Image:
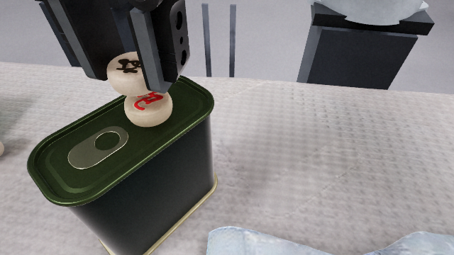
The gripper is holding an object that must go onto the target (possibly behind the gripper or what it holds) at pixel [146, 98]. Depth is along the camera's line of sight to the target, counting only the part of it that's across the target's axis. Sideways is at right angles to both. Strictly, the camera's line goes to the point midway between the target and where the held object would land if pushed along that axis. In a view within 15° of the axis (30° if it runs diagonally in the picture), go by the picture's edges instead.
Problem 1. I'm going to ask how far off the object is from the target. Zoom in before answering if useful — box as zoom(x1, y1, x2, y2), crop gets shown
zoom(80, 40, 180, 140)
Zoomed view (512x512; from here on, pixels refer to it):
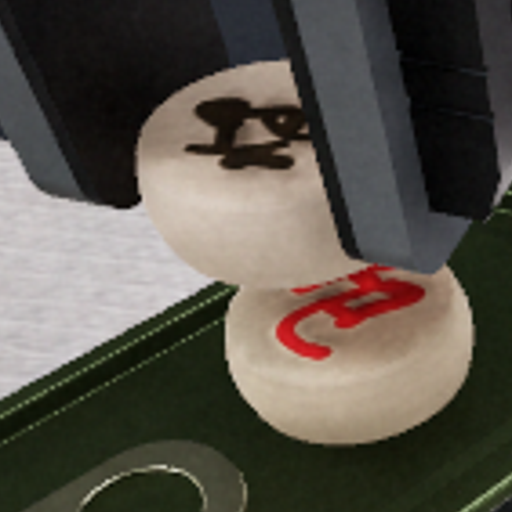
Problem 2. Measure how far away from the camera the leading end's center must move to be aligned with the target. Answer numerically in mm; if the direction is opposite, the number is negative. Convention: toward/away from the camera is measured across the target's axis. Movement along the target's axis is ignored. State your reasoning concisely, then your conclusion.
Leading end at (298, 215), target at (340, 300)
Gap along the axis ≈ 12.3 mm
Pushed straight on, it lands at (329, 312)
Its miss has a component of 9.6 px towards the camera
Scale that way ≈ 6.28 px/mm
Offset = 9.6 / 6.28 = 1.5 mm
Answer: 1.5
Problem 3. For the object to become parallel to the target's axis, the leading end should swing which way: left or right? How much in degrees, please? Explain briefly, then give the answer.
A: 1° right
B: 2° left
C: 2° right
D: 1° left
Leading end at (298, 215)
10 mm back along its center line: (273, 123)
If it were straight, that would be at (269, 124)
The difference has a component of 3.5 px right
At about 11.77 px/mm, that's 3.5 / 11.77 = 0.3 mm
Its back end leans asin(0.3 / 10) = 2° that way, so its leading end points left
Answer: C
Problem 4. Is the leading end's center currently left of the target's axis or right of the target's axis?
left
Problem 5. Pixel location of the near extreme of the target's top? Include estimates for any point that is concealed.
(364, 374)
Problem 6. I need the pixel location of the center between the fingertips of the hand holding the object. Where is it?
(269, 113)
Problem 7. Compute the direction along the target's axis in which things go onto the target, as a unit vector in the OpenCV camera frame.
[0.00, 0.68, 0.74]
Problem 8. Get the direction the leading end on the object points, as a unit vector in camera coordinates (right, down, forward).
[-0.03, 0.68, 0.73]
